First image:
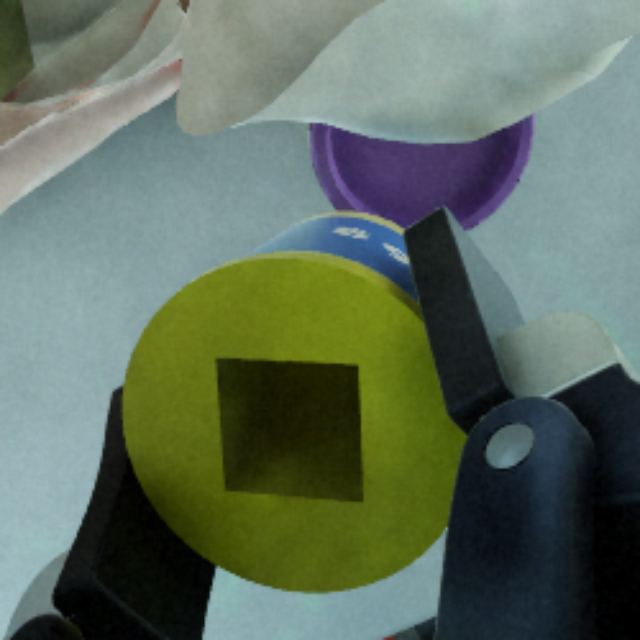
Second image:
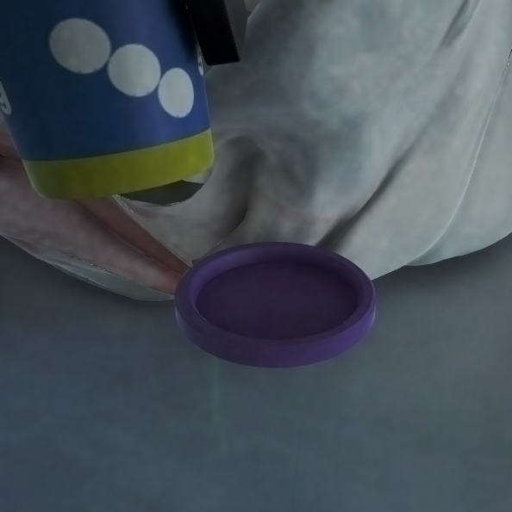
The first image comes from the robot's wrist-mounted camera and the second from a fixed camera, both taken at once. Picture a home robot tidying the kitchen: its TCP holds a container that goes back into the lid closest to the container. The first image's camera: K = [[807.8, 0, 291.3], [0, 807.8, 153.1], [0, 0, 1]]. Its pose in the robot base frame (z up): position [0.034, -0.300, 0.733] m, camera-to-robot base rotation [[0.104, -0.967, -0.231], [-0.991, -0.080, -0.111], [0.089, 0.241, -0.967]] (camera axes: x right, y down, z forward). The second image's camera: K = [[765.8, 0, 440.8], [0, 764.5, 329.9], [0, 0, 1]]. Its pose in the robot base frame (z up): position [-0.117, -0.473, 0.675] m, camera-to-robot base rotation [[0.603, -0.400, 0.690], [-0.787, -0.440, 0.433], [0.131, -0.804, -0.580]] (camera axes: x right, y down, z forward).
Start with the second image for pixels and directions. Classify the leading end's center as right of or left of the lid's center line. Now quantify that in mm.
33.1 mm left

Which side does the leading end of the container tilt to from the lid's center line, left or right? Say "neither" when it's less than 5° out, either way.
right

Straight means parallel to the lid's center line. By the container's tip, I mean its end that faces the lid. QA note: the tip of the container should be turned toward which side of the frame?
Left

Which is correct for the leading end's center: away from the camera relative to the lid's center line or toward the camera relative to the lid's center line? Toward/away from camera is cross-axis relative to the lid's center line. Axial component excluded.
toward

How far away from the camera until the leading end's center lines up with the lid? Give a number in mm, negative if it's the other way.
1.8

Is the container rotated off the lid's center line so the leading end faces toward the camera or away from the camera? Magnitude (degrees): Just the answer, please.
14.5° toward

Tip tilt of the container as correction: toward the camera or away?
As correction, the tip should be tilted 14.5° away from the camera.
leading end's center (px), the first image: [349, 307]
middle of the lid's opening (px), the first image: [424, 135]
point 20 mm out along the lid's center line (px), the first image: [449, 158]
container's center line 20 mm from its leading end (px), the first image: [331, 353]
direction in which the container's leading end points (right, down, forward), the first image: [0.21, -0.19, 0.96]
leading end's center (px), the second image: [128, 176]
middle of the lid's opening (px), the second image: [278, 288]
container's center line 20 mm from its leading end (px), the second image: [102, 83]
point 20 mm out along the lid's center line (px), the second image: [278, 220]
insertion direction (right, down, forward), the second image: [-0.13, 0.80, 0.58]
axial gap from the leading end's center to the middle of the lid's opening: 32.5 mm
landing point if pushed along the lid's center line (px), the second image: [142, 297]
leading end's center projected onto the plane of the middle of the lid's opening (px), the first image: [326, 246]

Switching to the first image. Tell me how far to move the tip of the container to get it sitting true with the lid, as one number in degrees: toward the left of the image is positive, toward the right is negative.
17.3°

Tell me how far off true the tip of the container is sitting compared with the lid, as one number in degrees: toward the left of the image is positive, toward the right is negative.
-17.3°

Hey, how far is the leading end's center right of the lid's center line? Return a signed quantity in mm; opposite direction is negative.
-21.5

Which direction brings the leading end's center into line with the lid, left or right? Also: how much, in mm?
21.5 mm right
